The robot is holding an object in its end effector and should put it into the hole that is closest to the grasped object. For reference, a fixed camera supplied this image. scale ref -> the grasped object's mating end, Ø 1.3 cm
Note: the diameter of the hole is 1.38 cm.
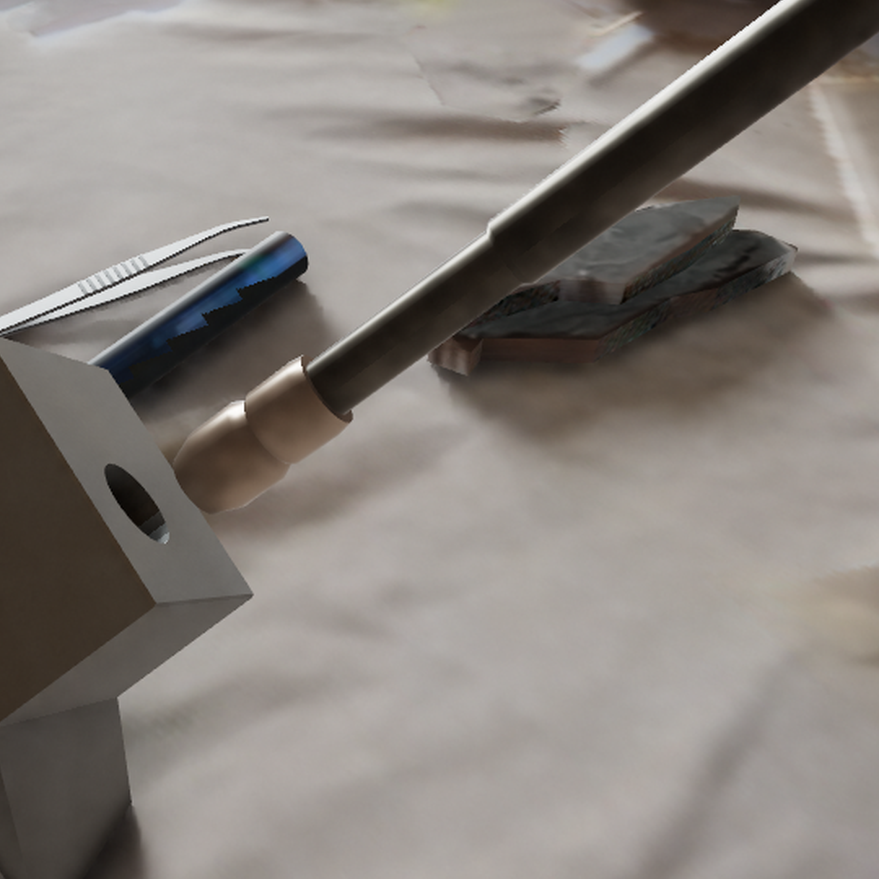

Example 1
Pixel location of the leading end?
(191, 489)
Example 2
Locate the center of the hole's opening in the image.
(137, 503)
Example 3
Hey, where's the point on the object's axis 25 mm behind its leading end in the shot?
(323, 391)
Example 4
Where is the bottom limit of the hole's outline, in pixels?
(167, 542)
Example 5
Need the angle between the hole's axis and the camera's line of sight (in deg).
72
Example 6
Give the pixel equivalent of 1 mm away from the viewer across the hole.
2.2
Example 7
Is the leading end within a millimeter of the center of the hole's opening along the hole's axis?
no
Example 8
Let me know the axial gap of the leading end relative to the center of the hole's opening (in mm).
6.2
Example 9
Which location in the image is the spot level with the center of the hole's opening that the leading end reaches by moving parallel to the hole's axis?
(158, 514)
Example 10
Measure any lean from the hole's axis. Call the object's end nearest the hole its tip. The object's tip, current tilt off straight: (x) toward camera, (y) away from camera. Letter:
y
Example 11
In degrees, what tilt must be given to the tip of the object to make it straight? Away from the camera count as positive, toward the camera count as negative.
-8°
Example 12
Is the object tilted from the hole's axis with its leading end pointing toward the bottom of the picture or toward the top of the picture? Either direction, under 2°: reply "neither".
neither
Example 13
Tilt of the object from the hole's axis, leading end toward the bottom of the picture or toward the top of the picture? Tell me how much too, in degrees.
0°
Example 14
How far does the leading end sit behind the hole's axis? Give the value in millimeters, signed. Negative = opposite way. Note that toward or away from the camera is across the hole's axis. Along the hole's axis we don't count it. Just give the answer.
4.5
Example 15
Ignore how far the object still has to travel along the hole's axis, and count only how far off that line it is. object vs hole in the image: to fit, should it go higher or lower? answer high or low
high
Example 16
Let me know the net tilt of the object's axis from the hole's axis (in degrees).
8
